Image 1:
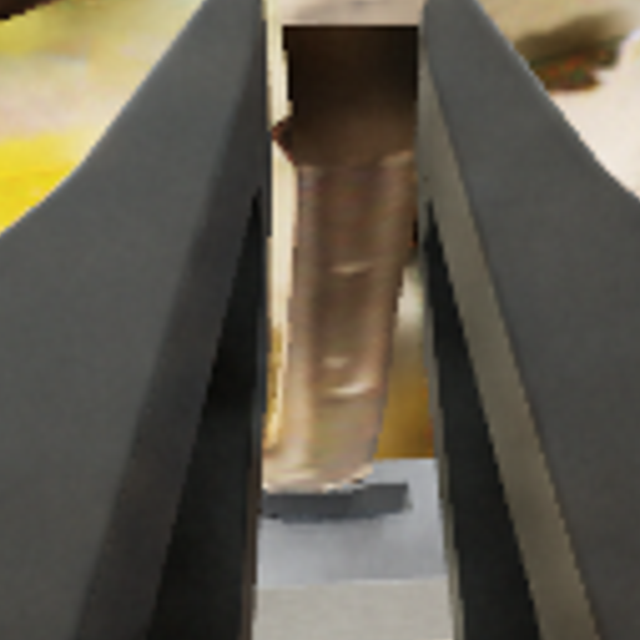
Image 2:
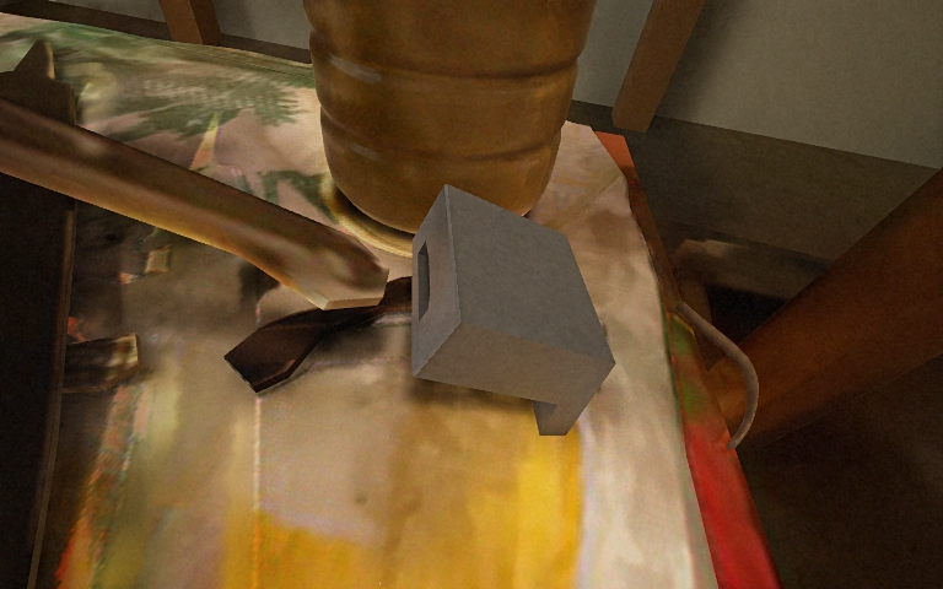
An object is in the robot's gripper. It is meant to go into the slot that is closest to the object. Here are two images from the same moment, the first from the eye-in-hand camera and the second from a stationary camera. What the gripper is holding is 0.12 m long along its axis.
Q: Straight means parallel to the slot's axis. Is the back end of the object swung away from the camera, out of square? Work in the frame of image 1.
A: No
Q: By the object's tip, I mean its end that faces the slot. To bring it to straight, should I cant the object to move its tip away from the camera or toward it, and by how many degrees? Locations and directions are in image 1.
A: Tip toward the camera, 6°
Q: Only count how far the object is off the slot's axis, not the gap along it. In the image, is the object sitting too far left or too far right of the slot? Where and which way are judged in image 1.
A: Left
